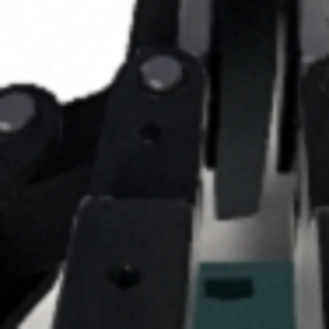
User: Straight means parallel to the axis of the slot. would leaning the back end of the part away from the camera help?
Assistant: no

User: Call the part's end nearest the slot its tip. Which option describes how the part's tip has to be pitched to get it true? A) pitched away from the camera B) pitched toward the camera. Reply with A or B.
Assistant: A

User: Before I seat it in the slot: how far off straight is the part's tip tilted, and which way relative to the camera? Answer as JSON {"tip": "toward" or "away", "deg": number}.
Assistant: {"tip": "toward", "deg": 2}

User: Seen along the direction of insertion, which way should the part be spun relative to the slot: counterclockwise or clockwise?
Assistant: It should be spun clockwise.
